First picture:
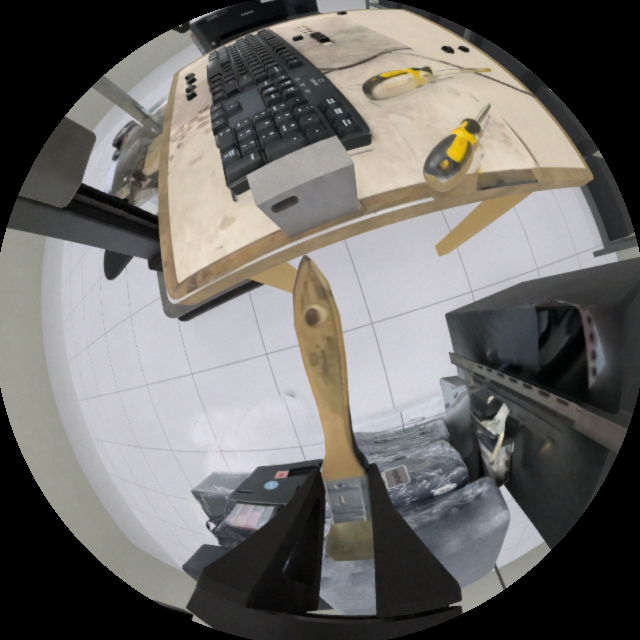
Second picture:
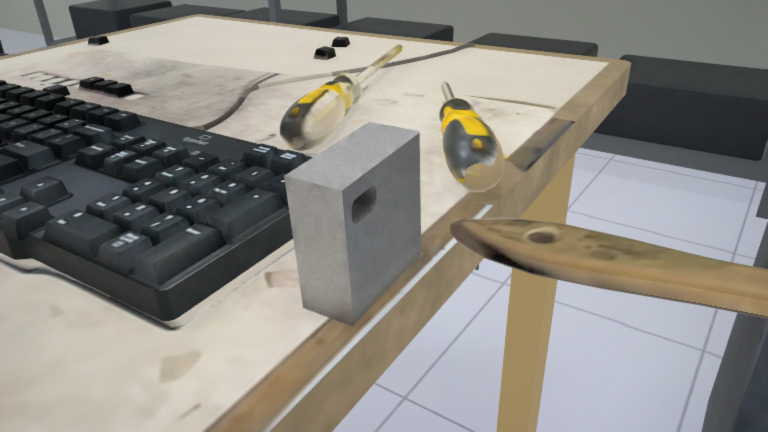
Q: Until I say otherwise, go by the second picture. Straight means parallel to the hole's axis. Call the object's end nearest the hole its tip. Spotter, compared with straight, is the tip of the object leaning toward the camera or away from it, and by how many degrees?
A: Away from the camera, 12°
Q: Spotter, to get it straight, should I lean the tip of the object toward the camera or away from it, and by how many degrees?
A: Toward the camera, 12°
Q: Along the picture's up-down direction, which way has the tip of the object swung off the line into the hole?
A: Downward
